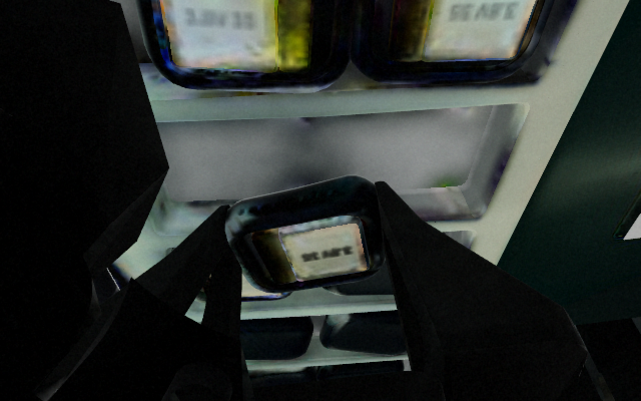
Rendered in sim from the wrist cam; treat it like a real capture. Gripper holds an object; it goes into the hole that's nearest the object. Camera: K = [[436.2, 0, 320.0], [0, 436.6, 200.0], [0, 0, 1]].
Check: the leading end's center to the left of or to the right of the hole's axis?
left

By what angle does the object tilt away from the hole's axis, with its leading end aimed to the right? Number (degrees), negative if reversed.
0

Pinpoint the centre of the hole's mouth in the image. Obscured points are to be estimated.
(322, 178)

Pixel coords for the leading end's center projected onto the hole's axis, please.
(323, 191)

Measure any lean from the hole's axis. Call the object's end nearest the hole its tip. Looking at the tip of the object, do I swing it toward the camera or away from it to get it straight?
Toward

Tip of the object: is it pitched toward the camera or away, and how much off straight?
Away, 2°

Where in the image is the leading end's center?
(306, 223)

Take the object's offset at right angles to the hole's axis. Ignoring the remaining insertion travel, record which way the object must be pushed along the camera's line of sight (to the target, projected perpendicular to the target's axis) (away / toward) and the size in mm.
Toward, 14.7 mm

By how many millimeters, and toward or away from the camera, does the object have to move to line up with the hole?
14.7 mm toward the camera.

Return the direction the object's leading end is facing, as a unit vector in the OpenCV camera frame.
[-0.05, -0.71, 0.71]

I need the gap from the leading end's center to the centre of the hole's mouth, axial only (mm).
5.9 mm
